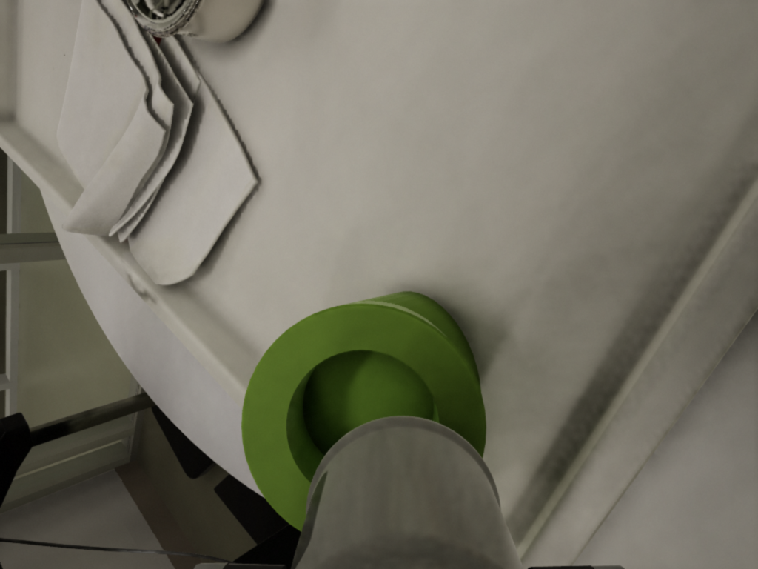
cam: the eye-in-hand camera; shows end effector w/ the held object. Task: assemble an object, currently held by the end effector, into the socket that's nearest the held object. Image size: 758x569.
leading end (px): (402, 511)
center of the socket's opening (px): (362, 426)
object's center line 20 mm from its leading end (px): (404, 557)
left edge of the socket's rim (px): (286, 417)
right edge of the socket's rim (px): (438, 436)
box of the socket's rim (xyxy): [286, 350, 439, 504]
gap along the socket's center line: 29 mm
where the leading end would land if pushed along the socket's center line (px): (402, 465)

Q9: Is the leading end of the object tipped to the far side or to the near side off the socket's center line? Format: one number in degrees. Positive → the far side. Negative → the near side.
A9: 0.6

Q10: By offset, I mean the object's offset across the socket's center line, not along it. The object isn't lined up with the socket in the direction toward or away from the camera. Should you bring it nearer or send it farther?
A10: Nearer

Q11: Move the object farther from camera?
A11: No
